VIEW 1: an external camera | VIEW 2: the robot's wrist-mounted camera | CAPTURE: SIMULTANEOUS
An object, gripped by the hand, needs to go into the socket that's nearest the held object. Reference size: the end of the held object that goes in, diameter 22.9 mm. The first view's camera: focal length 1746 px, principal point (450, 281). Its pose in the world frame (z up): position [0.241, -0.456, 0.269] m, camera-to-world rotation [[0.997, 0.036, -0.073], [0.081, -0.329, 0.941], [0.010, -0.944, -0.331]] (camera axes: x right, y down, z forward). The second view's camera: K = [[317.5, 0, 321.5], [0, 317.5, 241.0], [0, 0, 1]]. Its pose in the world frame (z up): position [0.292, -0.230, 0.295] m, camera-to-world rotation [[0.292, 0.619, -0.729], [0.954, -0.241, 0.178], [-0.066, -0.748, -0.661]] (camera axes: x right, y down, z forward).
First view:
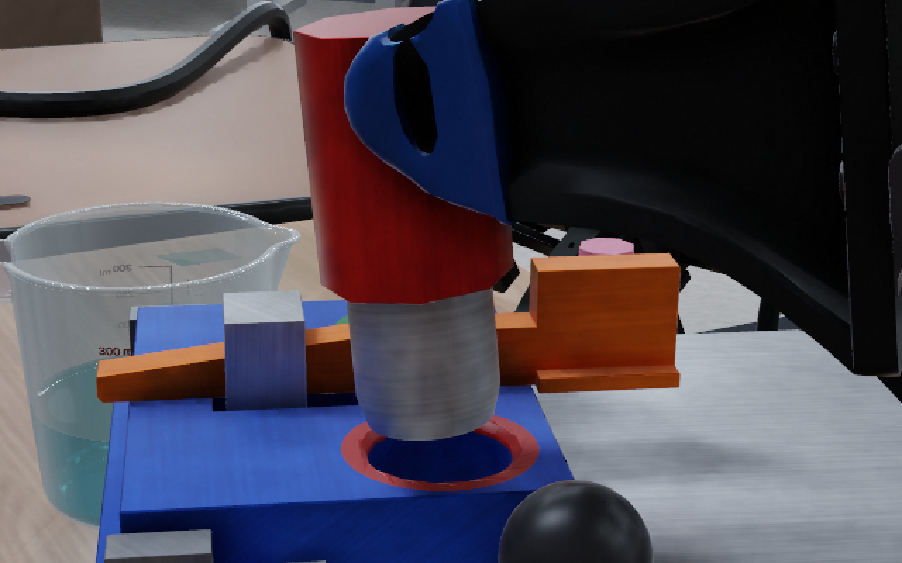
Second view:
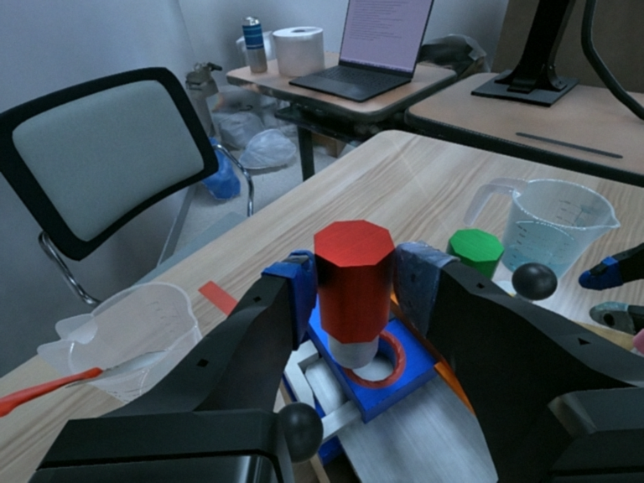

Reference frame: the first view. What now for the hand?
Tilt the object's upper end 5° right and 3° closer to the camera, pivoting on its leading end. Move the object 2 mm right and 10 mm farther from the camera. Then guide it straight in.
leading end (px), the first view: (431, 417)
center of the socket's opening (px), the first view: (440, 447)
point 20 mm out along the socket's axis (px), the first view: (441, 335)
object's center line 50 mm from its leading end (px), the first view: (402, 109)
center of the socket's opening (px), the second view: (371, 355)
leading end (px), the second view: (352, 349)
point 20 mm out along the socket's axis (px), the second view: (373, 332)
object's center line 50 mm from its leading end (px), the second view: (352, 269)
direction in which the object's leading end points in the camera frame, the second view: [0.06, 0.81, 0.58]
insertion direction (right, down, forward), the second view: [0.07, 0.75, 0.66]
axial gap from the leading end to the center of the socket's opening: 10 mm
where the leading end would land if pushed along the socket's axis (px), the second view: (352, 360)
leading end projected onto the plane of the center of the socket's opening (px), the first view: (430, 472)
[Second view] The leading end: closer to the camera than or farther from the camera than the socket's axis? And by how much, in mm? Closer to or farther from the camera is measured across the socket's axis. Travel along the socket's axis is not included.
closer, 3 mm
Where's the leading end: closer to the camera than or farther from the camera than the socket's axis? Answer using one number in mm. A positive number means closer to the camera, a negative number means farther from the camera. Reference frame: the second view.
+3
